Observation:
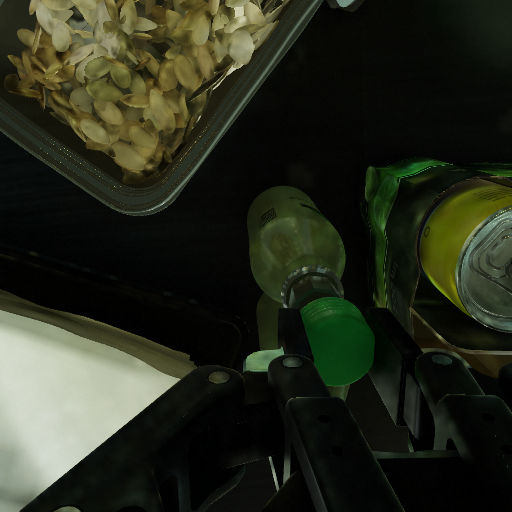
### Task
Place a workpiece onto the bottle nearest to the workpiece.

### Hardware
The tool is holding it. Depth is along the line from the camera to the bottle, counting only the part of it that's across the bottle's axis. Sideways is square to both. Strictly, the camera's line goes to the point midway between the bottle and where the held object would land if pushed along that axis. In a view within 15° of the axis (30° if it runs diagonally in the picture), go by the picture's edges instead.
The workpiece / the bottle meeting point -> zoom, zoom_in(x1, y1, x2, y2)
zoom_in(270, 270, 390, 390)
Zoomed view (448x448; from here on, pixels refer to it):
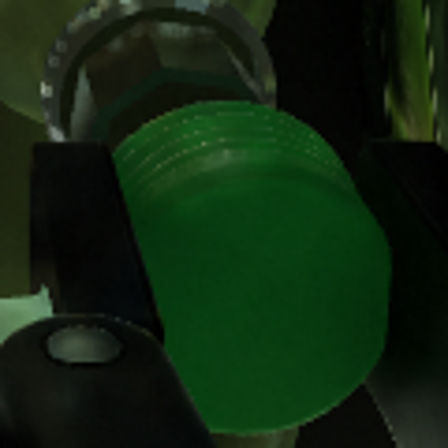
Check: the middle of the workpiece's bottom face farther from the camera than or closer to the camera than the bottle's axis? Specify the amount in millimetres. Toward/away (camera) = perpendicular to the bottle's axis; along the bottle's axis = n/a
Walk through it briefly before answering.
Leading end at (216, 224), bottle at (184, 160)
Gap along the axis ≈ 12.1 mm
Pushed straight on, it lands at (195, 172)
Its miss has a component of 15.3 px farther from the camera
Scale that way ≈ 9.1 px/mm
Offset = 15.3 / 9.1 = 1.7 mm
Answer: 1.7 mm farther
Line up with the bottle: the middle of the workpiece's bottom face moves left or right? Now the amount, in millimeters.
0.5 mm left
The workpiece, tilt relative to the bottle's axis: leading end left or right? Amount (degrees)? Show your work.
Leading end at (216, 224)
10 mm back along its center line: (236, 267)
If it were straight, that would be at (235, 271)
The difference has a component of 2.0 px right
At about 11.23 px/mm, that's 2.0 / 11.23 = 0.2 mm
Its rear end leans asin(0.2 / 10) = 1° that way, so its leading end points left
Answer: 1° left
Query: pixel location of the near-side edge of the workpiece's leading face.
(168, 106)
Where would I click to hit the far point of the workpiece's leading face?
(262, 337)
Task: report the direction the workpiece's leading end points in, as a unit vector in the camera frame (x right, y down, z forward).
[-0.04, -0.24, 0.97]
